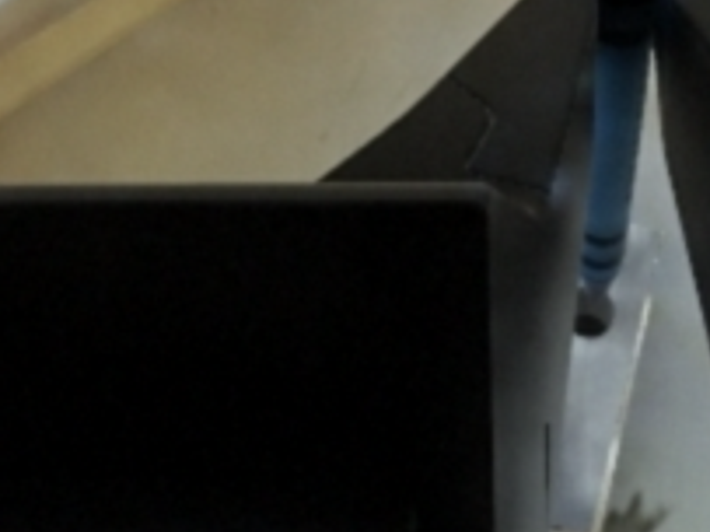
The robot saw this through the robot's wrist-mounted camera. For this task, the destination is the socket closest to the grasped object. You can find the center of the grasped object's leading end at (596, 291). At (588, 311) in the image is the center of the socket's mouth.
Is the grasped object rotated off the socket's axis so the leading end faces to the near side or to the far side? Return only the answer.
near side

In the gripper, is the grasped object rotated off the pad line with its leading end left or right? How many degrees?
0.0°

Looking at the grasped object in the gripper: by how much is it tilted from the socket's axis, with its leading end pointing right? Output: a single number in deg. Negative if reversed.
1.3
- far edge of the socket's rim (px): (592, 286)
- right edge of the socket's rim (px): (614, 315)
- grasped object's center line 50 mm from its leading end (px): (612, 117)
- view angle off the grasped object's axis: 25.1°
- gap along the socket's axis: 7 mm
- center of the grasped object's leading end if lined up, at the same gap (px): (591, 295)
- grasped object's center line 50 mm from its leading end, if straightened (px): (617, 140)
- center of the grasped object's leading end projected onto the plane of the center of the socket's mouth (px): (593, 307)
